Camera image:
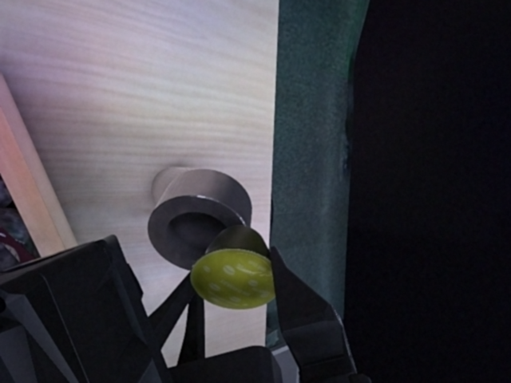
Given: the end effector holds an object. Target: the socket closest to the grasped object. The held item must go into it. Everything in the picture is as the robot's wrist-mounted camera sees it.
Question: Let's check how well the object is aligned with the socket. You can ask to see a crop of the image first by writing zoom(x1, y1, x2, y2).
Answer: zoom(90, 93, 380, 383)
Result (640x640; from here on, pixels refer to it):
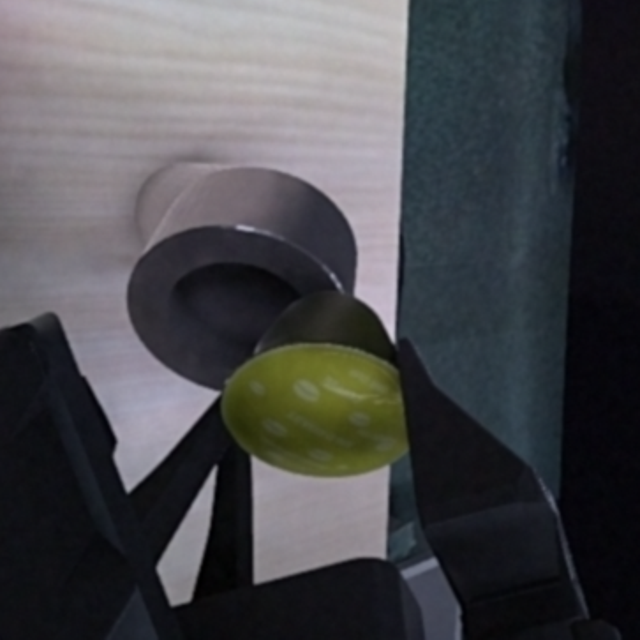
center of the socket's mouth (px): [239, 320]
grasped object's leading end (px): [332, 324]
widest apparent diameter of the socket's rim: 146 px
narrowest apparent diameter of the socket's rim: 106 px
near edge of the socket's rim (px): [248, 264]
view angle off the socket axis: 44 deg
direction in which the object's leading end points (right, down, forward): [0.03, -0.55, 0.84]

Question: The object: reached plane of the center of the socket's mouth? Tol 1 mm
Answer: yes
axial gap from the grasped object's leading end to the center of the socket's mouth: 0 mm
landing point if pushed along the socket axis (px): [332, 324]

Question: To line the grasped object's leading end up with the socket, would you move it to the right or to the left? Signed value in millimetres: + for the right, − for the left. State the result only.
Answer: -29

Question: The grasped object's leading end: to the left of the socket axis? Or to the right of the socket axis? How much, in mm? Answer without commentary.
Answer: right, 29 mm

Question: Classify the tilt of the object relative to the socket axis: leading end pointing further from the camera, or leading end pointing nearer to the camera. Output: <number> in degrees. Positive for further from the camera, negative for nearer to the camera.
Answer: -1
